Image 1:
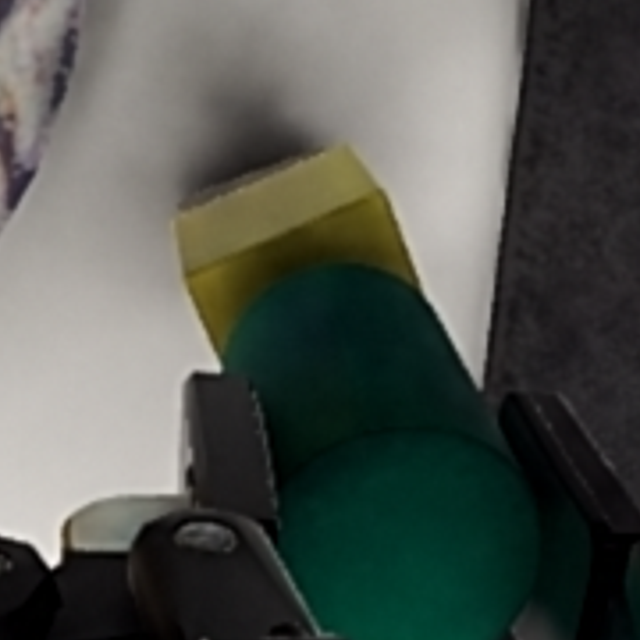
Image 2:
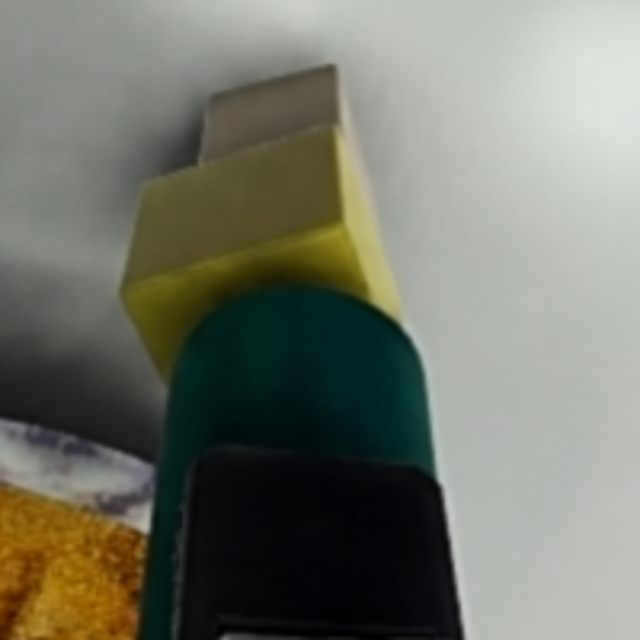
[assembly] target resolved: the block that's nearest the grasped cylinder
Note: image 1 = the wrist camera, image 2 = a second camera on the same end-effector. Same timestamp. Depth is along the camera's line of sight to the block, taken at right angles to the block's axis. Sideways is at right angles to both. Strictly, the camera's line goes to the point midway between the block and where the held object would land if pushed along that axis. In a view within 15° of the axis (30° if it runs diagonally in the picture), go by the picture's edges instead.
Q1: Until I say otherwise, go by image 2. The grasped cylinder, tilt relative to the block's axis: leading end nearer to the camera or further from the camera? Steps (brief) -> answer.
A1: If it were straight, the grasped cylinder would be seen about 36° from end-on
It's seen about 40° from end-on
Its rear end leans 40 - 36 = 4° further from the camera, so its leading end points nearer to the camera
Answer: nearer
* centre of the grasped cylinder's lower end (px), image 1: (335, 370)
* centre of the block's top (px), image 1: (322, 327)
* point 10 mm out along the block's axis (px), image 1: (336, 352)
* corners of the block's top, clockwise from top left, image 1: (181, 272), (387, 188), (455, 379), (258, 460)
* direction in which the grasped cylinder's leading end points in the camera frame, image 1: [0.01, -0.33, 0.94]
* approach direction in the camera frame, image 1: [-0.05, -0.31, 0.95]
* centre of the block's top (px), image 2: (270, 356)
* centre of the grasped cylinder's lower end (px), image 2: (298, 387)
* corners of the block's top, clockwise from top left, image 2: (114, 291), (349, 224), (416, 416), (202, 470)
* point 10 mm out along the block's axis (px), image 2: (268, 405)
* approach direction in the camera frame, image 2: [-0.07, -0.53, 0.84]
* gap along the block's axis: 7.0 mm
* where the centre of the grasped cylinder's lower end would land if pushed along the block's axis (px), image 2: (298, 353)
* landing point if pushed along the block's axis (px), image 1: (326, 351)
